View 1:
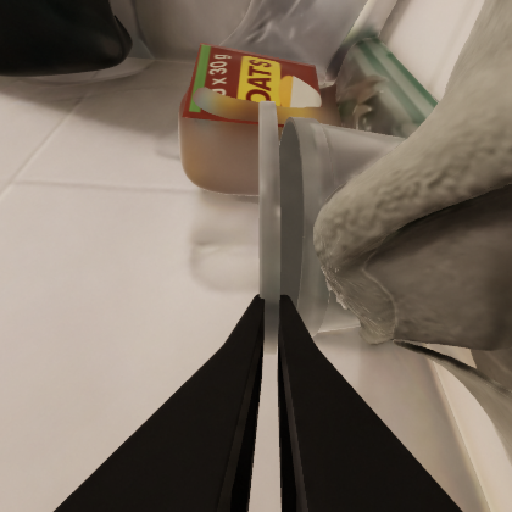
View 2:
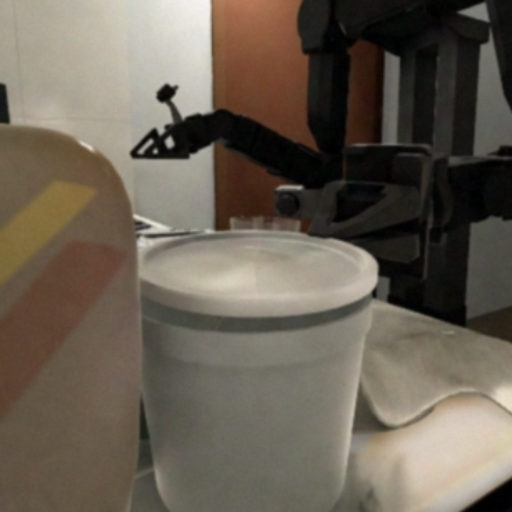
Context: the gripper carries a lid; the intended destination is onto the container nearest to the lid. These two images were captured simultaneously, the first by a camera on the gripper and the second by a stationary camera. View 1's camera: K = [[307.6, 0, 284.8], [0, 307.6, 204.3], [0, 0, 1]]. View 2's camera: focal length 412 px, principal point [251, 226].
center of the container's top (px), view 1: [283, 224]
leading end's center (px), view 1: [272, 225]
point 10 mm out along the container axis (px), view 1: [264, 224]
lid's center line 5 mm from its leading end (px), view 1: [262, 225]
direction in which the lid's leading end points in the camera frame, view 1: [1.00, 0.00, 0.09]
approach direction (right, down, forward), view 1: [0.99, 0.03, 0.14]
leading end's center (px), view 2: [253, 267]
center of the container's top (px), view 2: [248, 287]
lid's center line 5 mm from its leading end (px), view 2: [253, 258]
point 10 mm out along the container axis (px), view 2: [248, 266]
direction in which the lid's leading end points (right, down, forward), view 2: [0.00, 0.98, 0.20]
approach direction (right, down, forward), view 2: [0.01, 0.99, 0.14]
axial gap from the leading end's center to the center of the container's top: 6.9 mm
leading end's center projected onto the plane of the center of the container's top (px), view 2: [253, 281]
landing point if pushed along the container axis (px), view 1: [285, 225]
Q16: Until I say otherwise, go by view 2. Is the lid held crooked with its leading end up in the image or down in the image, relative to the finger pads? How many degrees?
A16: 86.2 deg down
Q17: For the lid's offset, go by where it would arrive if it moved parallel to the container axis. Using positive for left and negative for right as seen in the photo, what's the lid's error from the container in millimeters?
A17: -2.3 mm
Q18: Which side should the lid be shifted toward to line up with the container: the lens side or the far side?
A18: the lens side
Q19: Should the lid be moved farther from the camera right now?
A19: No
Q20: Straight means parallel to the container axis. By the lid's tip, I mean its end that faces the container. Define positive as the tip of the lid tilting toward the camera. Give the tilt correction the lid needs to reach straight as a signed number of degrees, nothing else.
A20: 3.5
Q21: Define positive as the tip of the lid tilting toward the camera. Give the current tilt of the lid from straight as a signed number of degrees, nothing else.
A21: -3.5
